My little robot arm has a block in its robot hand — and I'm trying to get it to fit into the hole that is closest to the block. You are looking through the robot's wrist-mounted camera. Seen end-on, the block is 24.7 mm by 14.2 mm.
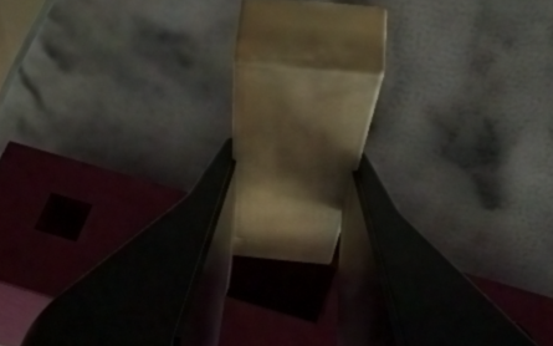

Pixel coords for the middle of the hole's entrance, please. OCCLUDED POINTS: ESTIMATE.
[277, 280]
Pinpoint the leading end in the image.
[282, 235]
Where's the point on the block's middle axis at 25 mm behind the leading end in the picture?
[290, 184]
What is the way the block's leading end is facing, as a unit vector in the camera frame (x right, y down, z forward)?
[0.01, 0.43, 0.90]
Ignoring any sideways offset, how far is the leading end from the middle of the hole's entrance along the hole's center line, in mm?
5 mm
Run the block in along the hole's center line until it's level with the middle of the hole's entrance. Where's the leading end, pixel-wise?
[280, 245]
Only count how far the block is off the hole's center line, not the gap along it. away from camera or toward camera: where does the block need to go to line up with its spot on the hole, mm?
toward camera, 10 mm
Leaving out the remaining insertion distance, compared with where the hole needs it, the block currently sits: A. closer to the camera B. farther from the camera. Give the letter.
B
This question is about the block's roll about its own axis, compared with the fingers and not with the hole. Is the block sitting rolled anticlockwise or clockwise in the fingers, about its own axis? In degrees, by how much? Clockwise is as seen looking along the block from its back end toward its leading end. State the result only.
1° clockwise
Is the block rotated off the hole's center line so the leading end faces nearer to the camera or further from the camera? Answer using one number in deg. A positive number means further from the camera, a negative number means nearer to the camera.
3
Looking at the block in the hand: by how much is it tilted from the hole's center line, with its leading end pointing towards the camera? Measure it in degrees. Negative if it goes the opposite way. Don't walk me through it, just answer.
-3
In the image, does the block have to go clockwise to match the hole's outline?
Yes.
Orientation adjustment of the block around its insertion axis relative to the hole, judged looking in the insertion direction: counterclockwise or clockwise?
clockwise
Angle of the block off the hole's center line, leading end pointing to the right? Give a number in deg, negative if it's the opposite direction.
3
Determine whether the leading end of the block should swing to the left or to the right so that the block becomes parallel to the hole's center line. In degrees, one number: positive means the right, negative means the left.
-3
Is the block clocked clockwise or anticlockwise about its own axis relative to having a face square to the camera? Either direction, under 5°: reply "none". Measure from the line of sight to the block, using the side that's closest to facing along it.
none
